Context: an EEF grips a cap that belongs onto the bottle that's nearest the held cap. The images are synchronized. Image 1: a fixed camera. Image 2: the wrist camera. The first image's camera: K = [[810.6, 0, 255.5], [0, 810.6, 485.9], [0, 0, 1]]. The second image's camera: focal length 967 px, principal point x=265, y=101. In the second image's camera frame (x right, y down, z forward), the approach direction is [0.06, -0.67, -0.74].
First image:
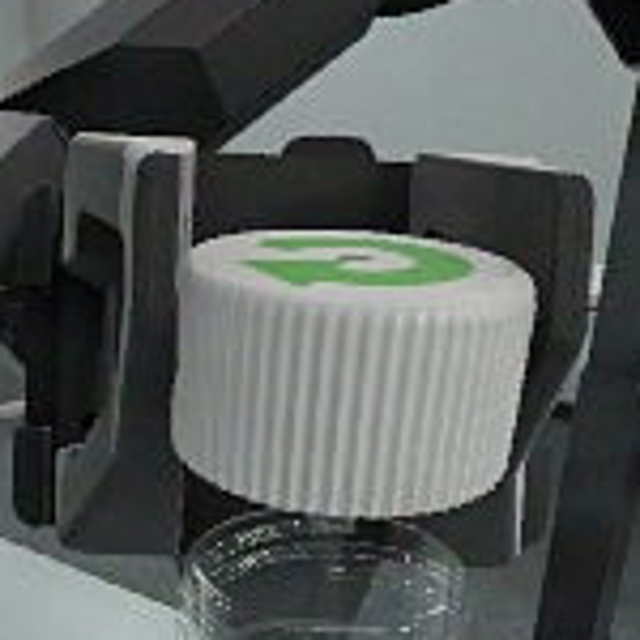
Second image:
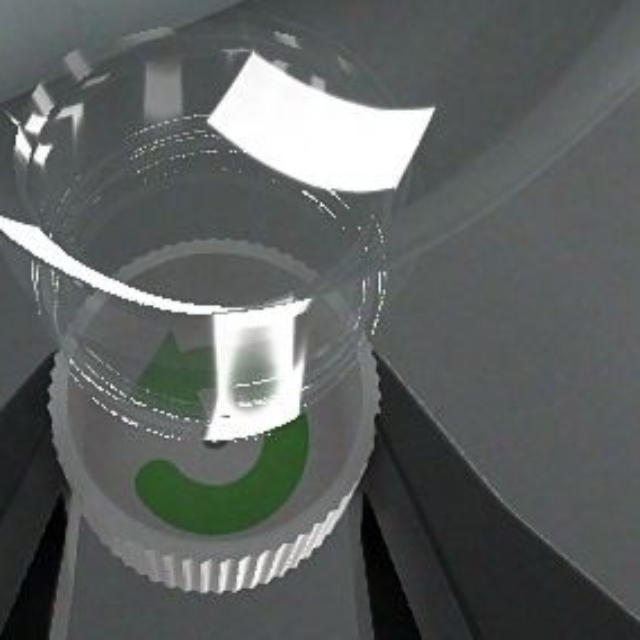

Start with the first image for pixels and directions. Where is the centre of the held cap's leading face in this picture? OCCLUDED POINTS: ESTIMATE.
x=337, y=438
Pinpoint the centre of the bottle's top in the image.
x=326, y=559
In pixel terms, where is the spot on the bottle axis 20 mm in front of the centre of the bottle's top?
x=340, y=356
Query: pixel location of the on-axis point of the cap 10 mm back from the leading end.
x=347, y=336
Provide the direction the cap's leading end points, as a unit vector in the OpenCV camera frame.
[-0.04, 0.89, 0.45]
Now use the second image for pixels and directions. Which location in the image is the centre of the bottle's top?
x=211, y=292
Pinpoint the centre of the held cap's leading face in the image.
x=216, y=384
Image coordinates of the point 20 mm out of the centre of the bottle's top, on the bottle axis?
x=208, y=393
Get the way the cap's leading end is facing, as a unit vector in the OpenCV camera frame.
[0.05, -0.60, -0.80]
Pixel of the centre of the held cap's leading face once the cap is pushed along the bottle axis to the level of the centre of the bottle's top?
x=218, y=324
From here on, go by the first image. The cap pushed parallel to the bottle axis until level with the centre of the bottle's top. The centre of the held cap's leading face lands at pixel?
x=330, y=545
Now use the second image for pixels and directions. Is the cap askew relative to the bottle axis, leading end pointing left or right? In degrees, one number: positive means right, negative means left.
-0.4
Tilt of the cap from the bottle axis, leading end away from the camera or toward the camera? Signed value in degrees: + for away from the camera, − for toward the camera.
-5.6
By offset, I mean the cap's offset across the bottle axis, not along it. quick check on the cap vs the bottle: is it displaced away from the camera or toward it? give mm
toward the camera, 3.2 mm
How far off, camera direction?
3.2 mm too close to the camera.
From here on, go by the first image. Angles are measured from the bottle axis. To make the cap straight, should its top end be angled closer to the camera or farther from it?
It should be angled farther from the camera.
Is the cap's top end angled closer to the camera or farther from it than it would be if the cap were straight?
It's angled closer to the camera.
